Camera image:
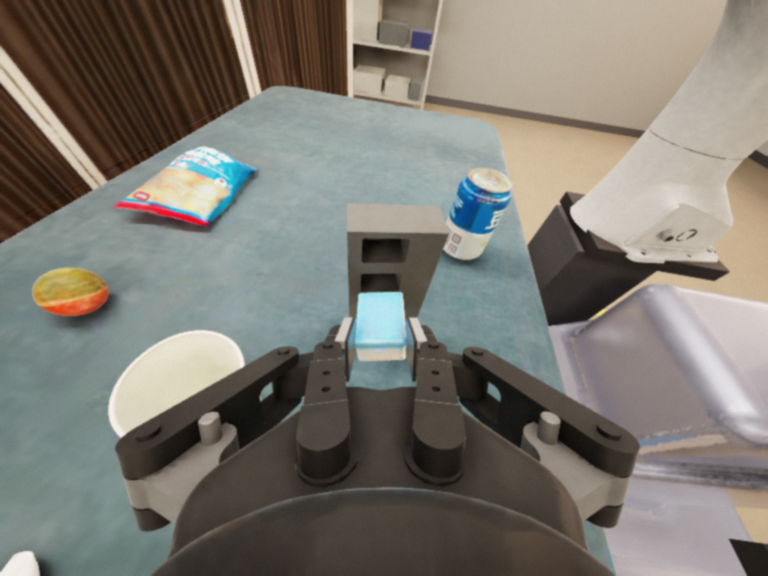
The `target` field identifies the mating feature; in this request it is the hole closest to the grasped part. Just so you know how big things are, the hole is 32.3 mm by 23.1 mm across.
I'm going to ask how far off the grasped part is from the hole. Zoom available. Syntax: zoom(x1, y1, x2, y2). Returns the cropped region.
zoom(320, 230, 460, 370)
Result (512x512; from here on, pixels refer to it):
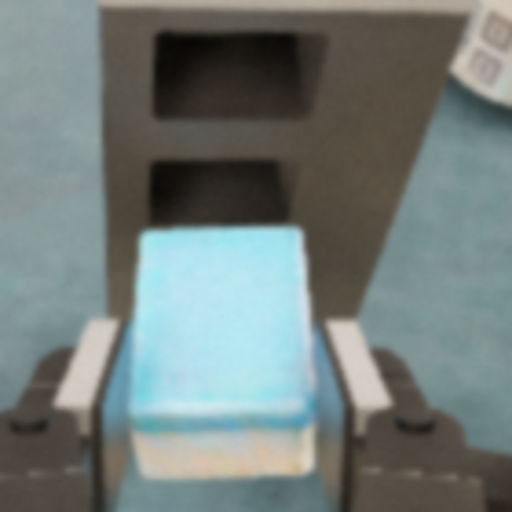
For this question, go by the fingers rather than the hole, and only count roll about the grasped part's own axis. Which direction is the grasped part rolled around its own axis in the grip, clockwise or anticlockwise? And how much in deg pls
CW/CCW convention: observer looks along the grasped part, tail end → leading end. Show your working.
Across its leading end, its midline runs from (146, 264) to (300, 260)
Square in the fingers, that would run from (146, 262) to (299, 262)
So it's rolled about 3° anticlockwise
Answer: Anticlockwise, 3°
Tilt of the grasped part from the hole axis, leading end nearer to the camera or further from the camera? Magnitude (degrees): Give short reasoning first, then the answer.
If it were straight, the grasped part would be seen about 55° from end-on
It's seen about 48° from end-on
Its tail end leans 55 - 48 = 7° nearer to the camera, so its leading end points further from the camera
Answer: Further, 7°
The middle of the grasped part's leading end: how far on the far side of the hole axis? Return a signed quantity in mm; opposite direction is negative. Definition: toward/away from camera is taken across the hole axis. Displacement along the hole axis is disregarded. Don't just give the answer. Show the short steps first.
Leading end at (223, 262), hole at (222, 193)
Gap along the axis ≈ 21.4 mm
Pushed straight in, it lands at (215, 182)
Its miss has a component of 12.5 px nearer to the camera
Scale that way ≈ 2.88 px/mm
Offset = 12.5 / 2.88 = 4.3 mm
Answer: -4.3
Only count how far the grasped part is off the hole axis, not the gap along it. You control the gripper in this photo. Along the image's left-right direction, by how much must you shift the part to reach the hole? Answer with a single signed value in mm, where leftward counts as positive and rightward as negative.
-1.3 mm
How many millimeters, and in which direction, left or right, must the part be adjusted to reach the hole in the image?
1.3 mm, right
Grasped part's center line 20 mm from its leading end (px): (223, 341)
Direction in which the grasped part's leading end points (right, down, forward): [-0.01, -0.71, 0.71]
